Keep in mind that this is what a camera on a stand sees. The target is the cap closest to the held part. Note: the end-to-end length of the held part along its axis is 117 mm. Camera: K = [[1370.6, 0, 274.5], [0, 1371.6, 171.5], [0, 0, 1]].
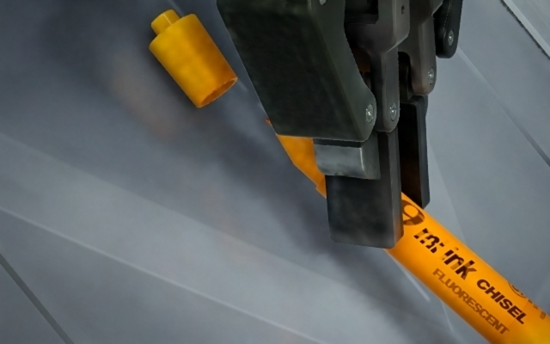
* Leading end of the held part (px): [269, 116]
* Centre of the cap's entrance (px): [217, 92]
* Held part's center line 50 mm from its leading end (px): [389, 220]
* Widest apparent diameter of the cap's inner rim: 43 px
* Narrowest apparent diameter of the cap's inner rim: 7 px
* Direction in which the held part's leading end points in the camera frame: [-0.75, -0.65, 0.09]
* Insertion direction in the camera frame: [-0.59, -0.80, 0.09]
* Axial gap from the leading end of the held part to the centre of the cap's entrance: 16 mm
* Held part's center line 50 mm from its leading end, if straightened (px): [364, 243]
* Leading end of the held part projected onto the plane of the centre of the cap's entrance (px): [239, 75]
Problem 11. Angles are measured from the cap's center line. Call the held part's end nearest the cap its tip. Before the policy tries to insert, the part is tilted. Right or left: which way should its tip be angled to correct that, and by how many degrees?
Right, 12 degrees
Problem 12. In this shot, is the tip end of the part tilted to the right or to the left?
It's tilted to the left.
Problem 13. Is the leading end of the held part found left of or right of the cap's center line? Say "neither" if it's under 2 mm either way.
Right
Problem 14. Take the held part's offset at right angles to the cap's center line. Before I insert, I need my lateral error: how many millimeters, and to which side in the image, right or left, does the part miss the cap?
9 mm, right
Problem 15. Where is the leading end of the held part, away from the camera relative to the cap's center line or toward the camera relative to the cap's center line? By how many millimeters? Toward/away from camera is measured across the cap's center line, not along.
Toward, 2 mm
